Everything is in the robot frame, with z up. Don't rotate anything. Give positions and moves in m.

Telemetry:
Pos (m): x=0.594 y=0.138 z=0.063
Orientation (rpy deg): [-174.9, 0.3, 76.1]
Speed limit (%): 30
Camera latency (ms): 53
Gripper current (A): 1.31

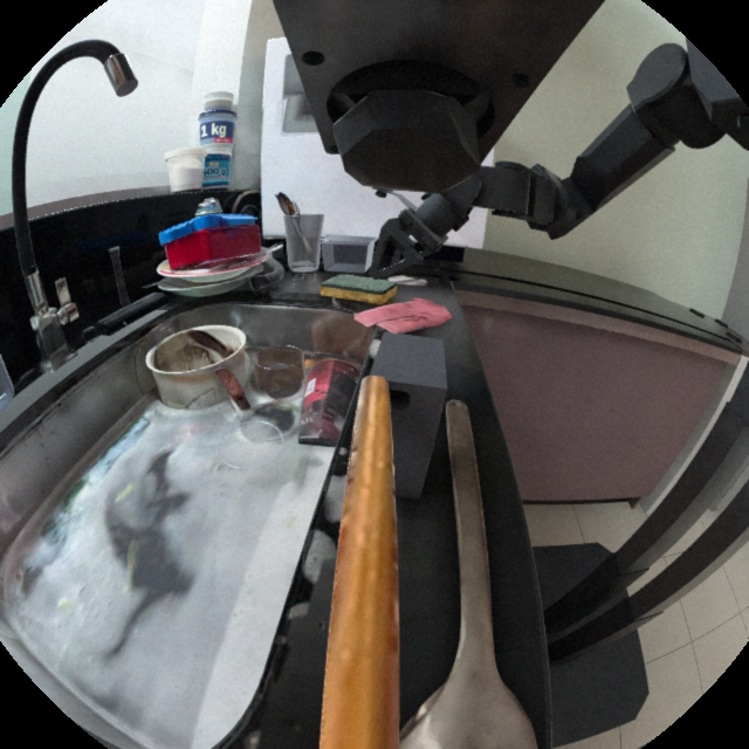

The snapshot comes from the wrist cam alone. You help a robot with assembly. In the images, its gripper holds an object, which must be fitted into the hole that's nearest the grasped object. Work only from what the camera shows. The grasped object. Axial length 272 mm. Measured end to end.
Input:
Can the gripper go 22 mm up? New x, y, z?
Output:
x=0.594 y=0.138 z=0.085
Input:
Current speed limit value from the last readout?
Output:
30%
